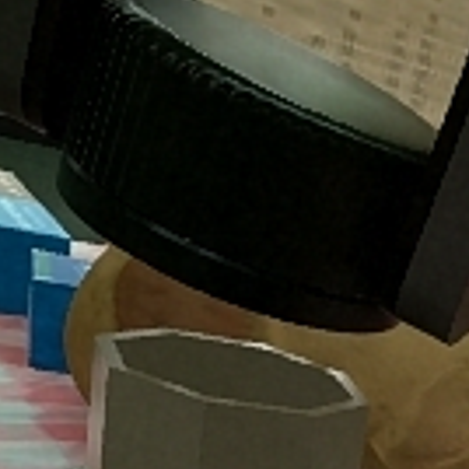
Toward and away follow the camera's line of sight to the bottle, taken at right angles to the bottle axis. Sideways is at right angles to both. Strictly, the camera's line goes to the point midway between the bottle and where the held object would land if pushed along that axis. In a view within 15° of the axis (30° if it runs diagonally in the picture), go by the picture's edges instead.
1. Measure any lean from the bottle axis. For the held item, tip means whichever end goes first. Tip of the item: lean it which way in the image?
Right
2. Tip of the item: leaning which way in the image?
Left
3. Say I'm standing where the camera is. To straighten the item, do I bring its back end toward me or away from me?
Away
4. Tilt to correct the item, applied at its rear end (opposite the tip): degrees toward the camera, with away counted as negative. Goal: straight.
-8°
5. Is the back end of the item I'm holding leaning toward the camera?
Yes.
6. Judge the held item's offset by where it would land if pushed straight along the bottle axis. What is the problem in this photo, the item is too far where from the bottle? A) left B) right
A
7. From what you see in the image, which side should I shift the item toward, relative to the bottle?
The right
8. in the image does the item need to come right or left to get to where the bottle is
right
